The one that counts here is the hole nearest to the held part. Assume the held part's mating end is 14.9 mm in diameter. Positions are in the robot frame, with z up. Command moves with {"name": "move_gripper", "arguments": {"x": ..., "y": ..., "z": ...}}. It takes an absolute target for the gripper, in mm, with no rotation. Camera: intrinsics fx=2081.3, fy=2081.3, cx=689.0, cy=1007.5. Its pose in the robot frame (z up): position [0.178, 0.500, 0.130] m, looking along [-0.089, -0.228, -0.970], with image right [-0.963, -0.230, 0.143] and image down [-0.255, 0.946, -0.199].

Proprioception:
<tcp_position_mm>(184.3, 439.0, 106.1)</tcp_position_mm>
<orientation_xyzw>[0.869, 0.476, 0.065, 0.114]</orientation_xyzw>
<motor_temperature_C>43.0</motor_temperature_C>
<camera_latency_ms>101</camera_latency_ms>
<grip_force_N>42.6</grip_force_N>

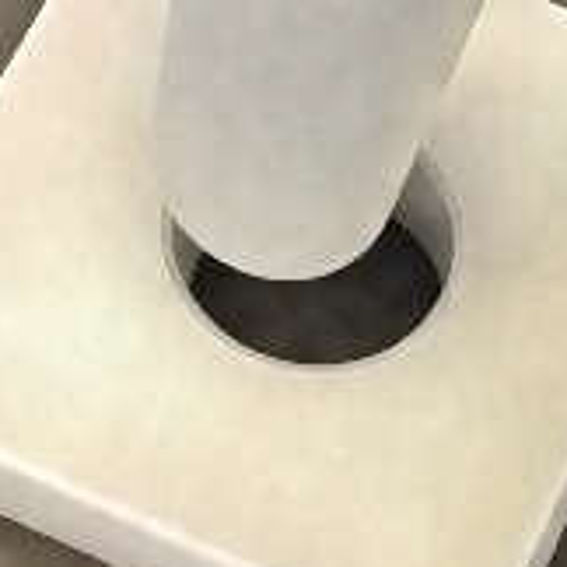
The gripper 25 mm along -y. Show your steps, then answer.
Now at (184.3, 439.0, 106.1)
Move by (0.0, -25.0, 0.0)
x: 184.3 + 0.0 = 184.3
y: 439.0 - 25.0 = 414.0
z: 106.1 + 0.0 = 106.1
Answer: {"name": "move_gripper", "arguments": {"x": 184.3, "y": 414.0, "z": 106.1}}
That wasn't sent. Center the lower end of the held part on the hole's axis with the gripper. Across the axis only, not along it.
{"name": "move_gripper", "arguments": {"x": 181.7, "y": 440.3, "z": 106.1}}
